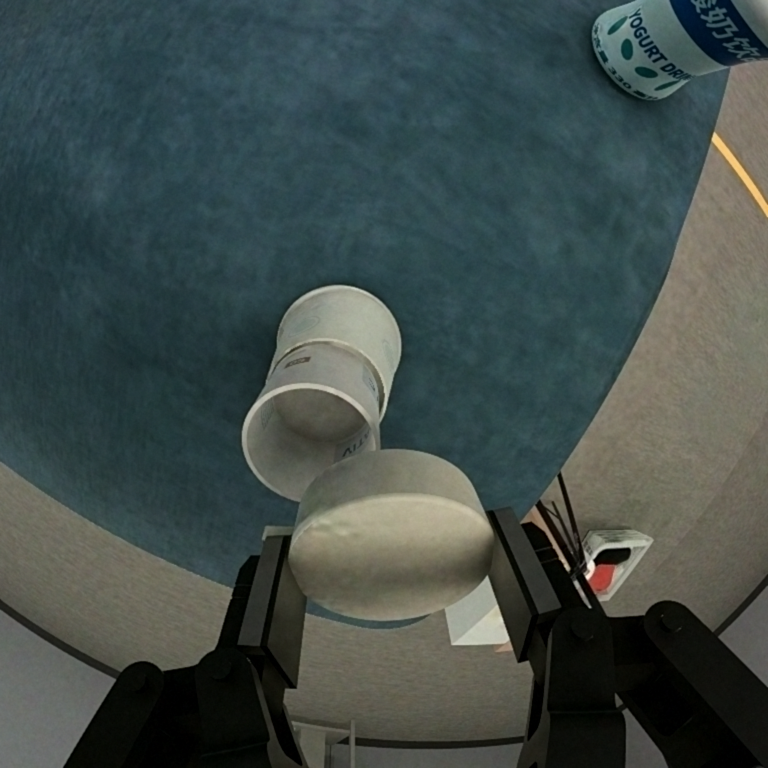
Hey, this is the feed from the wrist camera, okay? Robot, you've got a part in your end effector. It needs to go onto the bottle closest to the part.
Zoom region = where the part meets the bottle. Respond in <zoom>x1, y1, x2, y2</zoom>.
<zoom>130, 210, 590, 670</zoom>
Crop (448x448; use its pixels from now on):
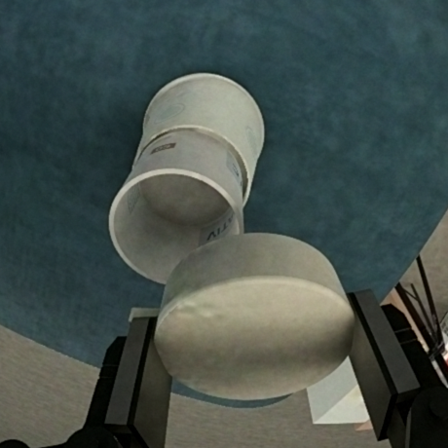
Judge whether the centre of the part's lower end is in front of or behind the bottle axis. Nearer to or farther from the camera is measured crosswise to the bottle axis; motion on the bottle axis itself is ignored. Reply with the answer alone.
behind
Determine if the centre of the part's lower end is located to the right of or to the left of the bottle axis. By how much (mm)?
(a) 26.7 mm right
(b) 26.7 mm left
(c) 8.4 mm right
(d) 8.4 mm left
a
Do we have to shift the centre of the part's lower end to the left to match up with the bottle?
yes
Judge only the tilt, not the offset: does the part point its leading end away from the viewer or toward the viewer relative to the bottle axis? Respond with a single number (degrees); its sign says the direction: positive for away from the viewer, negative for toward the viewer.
-4
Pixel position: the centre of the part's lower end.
(252, 302)
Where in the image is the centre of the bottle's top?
(175, 232)
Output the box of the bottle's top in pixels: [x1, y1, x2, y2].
[108, 169, 243, 285]
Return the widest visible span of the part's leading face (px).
175 px
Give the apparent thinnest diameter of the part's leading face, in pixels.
121 px
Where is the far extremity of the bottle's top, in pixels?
(174, 286)
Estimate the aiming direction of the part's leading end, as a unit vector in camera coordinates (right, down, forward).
[-0.06, -0.43, 0.90]
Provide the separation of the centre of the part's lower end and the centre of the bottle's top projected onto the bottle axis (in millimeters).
26.7 mm
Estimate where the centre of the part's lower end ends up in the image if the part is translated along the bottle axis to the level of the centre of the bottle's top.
(248, 253)
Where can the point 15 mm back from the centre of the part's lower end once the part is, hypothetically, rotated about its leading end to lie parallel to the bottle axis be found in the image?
(254, 339)
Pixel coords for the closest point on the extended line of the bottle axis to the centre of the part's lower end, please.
(163, 280)
